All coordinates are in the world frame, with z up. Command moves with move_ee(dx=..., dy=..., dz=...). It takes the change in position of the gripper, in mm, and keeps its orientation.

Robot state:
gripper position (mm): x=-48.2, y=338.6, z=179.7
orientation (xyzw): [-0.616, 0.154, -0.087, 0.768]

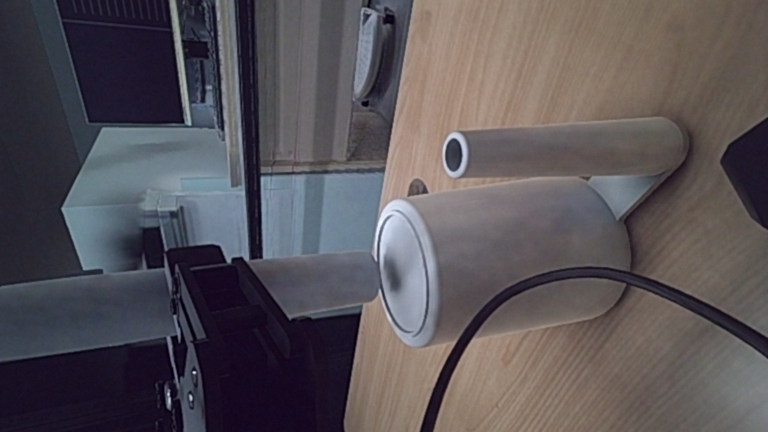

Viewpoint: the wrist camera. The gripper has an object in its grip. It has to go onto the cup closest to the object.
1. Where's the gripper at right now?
x=-48.2, y=338.6, z=179.7

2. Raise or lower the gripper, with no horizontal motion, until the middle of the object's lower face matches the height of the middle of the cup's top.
move_ee(dx=0.0, dy=0.0, dz=-10.7)

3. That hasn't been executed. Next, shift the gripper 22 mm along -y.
move_ee(dx=0.0, dy=-22.0, dz=0.0)
